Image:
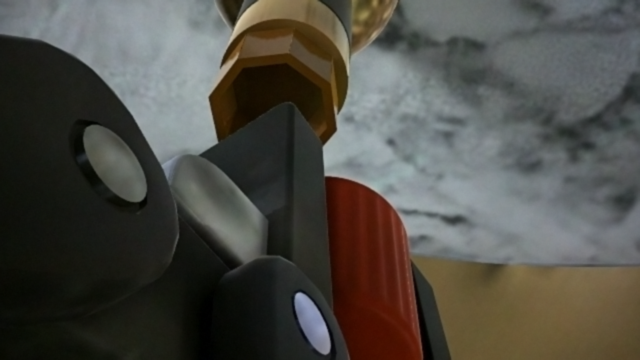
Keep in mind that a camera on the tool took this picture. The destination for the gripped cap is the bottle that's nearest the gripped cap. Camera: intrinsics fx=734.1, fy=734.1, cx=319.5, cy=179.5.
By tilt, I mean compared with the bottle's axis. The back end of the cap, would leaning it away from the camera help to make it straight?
Yes
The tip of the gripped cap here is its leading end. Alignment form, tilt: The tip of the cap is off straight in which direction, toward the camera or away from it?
The tip is off straight by 2° away from the camera.
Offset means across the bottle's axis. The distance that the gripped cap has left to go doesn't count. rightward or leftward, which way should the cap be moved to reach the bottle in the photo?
leftward
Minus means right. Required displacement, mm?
8.6 mm
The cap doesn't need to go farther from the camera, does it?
No, it doesn't.
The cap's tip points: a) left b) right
a
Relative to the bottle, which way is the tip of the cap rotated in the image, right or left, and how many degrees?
Left, 4 degrees
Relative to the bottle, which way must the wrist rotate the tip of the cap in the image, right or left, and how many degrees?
Right, 4 degrees
